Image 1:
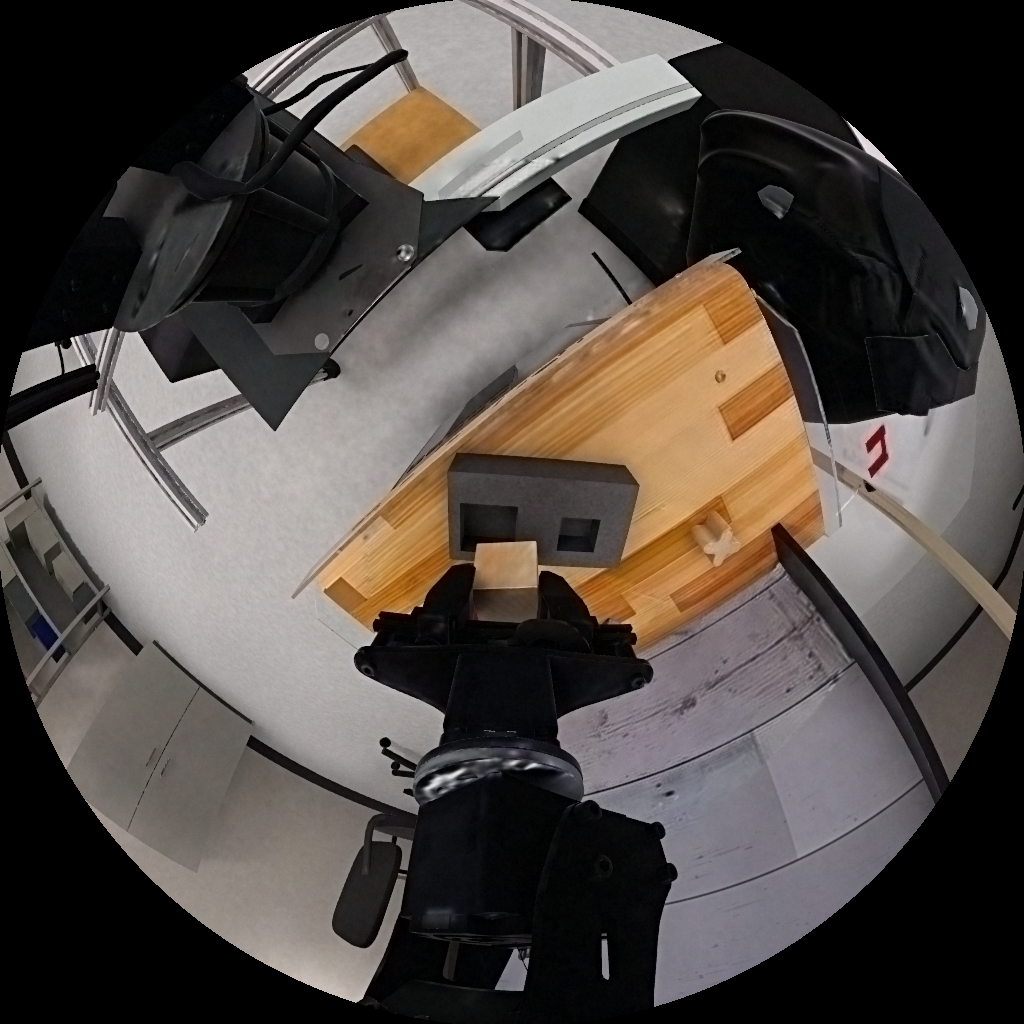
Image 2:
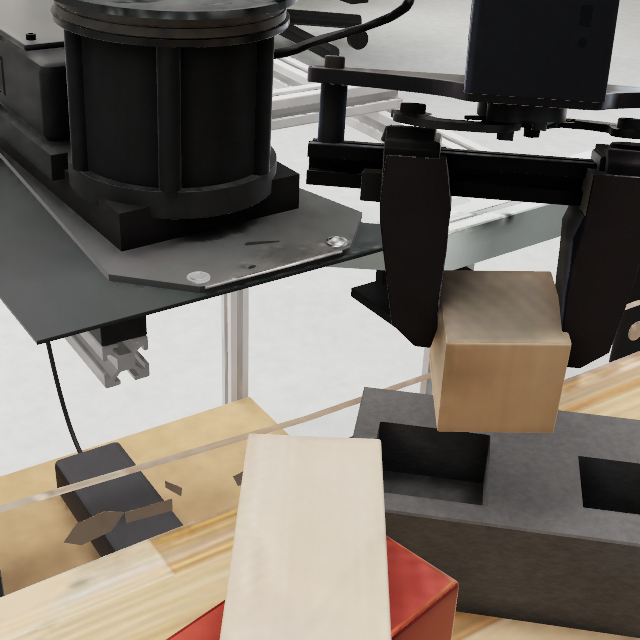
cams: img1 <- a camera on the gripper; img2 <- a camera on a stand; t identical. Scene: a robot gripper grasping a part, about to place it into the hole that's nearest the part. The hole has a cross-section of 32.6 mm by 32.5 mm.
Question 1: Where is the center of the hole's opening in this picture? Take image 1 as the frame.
(488, 529)
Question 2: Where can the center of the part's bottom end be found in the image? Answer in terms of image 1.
(509, 562)
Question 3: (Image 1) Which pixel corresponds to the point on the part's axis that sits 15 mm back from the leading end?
(508, 584)
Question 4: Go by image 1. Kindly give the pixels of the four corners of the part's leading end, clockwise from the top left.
(476, 542), (536, 540), (538, 579), (485, 581)
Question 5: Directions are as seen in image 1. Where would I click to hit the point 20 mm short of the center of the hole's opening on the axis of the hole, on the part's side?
(485, 549)
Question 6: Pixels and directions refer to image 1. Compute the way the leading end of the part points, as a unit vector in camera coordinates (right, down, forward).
[0.03, -0.62, 0.79]
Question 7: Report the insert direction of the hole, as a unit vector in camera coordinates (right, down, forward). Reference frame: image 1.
[0.02, -0.48, 0.88]
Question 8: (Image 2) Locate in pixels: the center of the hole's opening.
(431, 461)
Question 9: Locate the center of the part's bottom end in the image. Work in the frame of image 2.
(488, 393)
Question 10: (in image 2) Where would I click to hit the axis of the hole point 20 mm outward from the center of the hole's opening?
(437, 402)
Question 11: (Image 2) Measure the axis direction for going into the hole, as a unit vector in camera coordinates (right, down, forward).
[-0.04, 0.87, 0.49]
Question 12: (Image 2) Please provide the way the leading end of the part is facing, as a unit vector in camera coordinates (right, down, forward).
[0.00, 0.78, 0.63]
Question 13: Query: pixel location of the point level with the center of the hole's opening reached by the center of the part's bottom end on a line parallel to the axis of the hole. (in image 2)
(477, 473)
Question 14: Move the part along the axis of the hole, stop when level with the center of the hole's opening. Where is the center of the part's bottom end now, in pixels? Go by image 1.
(510, 535)
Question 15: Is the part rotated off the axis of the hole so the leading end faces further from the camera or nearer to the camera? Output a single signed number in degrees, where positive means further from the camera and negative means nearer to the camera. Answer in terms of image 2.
10
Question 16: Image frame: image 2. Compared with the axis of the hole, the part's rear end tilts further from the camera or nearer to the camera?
Nearer
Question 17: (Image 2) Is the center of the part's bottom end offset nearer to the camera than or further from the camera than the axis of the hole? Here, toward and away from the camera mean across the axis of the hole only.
Nearer
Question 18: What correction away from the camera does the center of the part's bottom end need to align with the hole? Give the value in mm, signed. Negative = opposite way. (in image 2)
2
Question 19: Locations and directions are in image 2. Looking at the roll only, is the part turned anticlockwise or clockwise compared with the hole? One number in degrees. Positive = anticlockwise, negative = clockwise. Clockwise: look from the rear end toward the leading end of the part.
9
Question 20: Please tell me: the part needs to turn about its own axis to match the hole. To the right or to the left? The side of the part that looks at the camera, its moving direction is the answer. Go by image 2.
Left
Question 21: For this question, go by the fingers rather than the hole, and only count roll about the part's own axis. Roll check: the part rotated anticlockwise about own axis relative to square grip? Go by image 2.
Yes
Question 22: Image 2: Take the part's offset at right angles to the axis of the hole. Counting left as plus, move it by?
13 mm
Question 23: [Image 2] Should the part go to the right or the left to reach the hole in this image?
The left
